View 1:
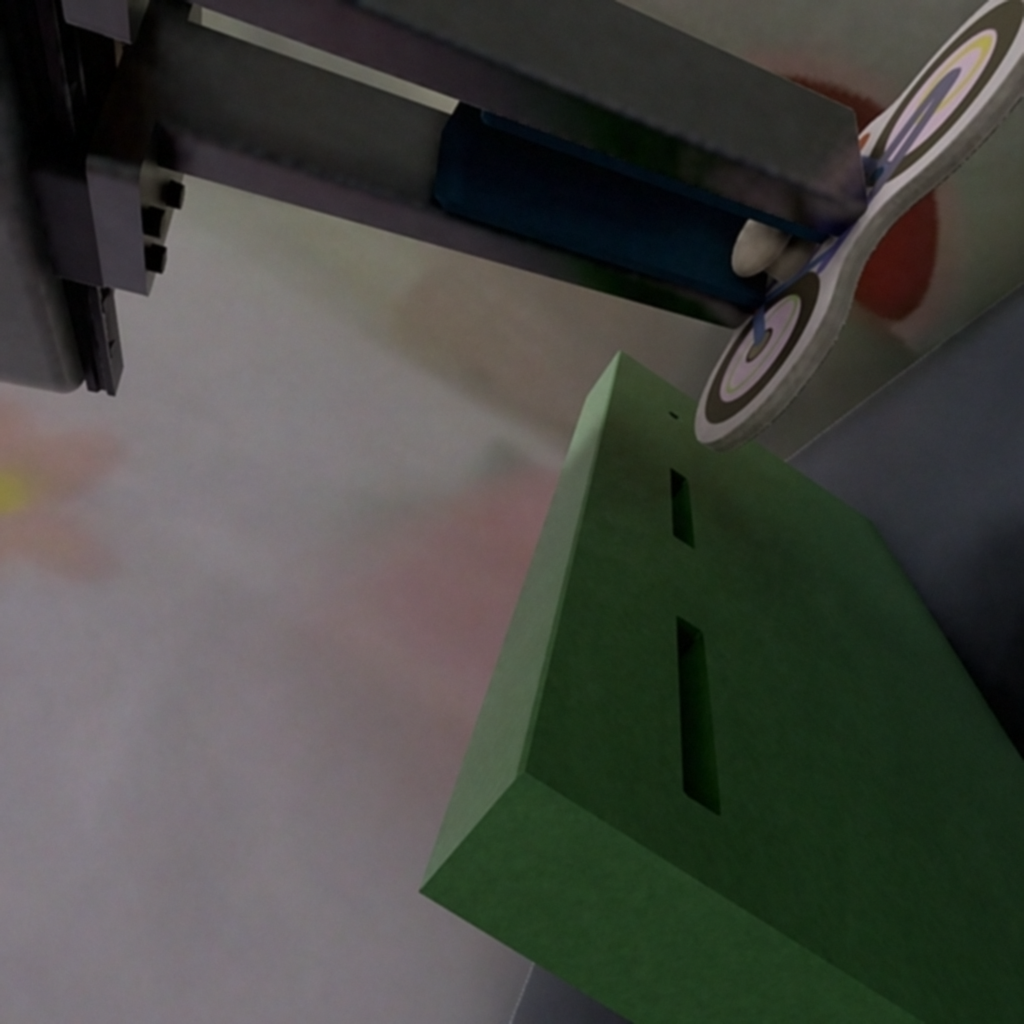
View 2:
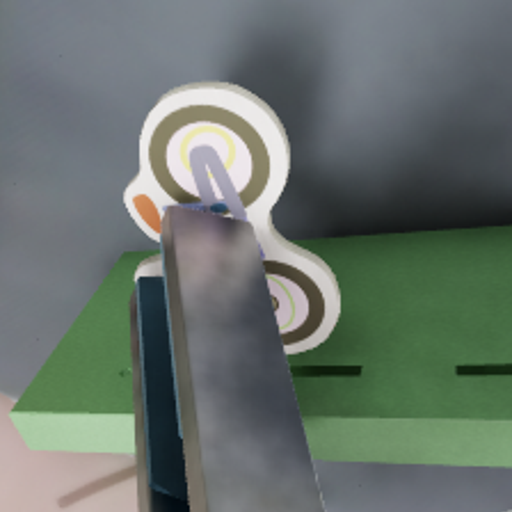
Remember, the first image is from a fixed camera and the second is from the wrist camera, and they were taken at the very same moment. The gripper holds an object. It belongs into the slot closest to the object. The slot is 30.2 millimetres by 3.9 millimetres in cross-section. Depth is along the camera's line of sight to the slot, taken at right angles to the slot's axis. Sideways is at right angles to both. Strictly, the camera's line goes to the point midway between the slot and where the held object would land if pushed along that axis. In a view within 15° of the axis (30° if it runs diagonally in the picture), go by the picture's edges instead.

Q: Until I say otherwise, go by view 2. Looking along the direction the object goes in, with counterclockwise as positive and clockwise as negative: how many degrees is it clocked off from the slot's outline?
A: 6°
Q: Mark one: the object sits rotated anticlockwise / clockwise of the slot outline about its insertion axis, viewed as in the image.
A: anticlockwise
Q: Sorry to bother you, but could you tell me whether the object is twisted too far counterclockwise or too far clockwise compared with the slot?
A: Counterclockwise
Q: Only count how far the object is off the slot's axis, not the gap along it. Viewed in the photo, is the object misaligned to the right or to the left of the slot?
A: Left
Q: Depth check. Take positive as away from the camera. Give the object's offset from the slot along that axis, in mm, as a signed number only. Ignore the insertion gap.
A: -3.2
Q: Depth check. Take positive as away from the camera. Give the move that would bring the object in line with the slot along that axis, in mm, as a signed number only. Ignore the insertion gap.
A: +3.2
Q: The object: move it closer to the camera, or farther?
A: Farther
